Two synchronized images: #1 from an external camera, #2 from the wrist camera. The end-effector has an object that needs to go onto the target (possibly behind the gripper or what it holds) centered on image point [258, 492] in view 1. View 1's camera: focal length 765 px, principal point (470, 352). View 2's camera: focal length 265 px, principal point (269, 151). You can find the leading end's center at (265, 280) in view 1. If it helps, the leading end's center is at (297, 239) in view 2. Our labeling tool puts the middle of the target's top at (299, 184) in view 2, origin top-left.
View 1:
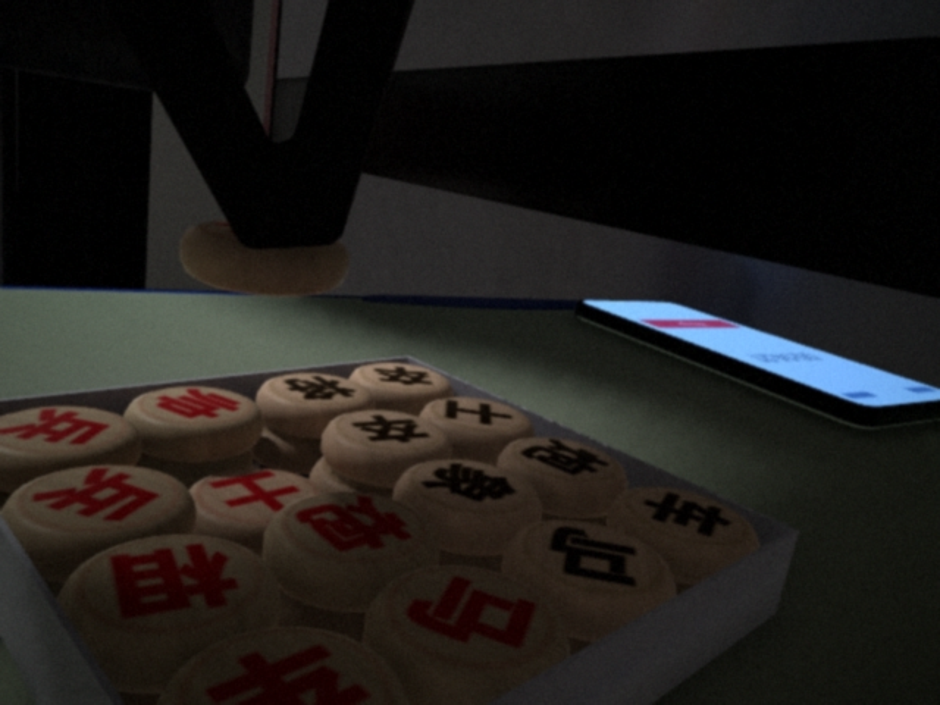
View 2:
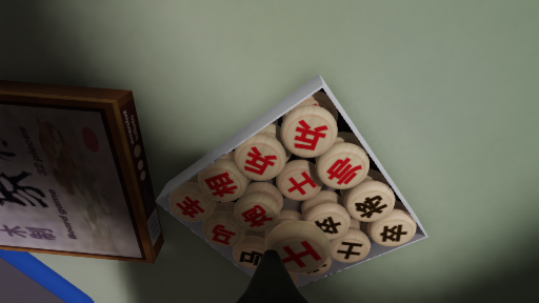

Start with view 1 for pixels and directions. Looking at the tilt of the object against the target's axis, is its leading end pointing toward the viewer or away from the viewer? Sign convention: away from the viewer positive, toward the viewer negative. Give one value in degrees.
1.2
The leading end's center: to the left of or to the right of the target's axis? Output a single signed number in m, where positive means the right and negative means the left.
-0.0017
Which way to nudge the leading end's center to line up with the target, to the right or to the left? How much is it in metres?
0.0017 m right
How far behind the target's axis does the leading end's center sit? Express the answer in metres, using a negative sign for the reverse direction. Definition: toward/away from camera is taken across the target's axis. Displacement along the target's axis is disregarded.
-0.0023
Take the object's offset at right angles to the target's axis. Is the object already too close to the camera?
Yes
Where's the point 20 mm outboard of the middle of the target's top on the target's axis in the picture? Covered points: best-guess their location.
(267, 388)
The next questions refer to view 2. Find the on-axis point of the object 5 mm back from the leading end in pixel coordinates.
(297, 249)
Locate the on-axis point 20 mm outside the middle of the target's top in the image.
(301, 210)
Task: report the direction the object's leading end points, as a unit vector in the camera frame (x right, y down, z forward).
[0.08, -0.51, 0.86]
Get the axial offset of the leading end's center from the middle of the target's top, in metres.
0.0396
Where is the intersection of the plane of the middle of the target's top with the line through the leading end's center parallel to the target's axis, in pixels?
(295, 182)
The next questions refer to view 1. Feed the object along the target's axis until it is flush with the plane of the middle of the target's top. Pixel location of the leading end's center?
(248, 498)
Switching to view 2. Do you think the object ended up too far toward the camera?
Yes
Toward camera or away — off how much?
1.6 mm toward the camera.
